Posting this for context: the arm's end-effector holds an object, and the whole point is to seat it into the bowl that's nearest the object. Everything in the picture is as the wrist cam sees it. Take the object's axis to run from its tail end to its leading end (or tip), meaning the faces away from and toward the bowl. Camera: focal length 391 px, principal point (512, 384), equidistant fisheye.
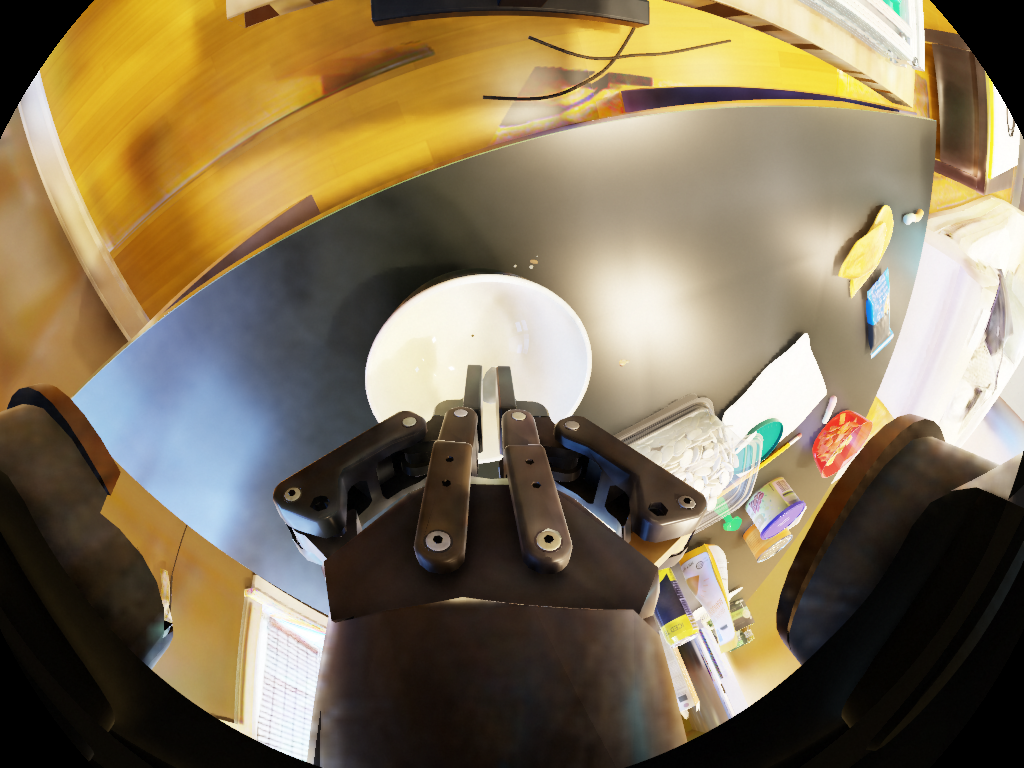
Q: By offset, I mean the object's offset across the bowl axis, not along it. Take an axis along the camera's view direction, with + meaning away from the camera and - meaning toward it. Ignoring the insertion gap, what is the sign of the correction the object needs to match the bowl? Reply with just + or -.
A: +
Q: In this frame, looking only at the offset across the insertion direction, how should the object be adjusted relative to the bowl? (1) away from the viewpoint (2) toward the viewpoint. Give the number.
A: 1
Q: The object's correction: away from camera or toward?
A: Away from the camera.
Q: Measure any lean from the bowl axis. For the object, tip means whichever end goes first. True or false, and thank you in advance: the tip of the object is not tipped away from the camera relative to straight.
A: False
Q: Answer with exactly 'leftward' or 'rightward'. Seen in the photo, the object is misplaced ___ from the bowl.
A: rightward
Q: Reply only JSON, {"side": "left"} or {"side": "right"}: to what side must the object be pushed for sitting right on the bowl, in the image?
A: {"side": "left"}
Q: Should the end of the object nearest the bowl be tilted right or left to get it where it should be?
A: left
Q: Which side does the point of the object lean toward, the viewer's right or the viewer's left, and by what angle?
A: The viewer's right, 3.8°
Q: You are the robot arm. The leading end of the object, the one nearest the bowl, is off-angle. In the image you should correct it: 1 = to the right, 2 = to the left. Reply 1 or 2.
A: 2
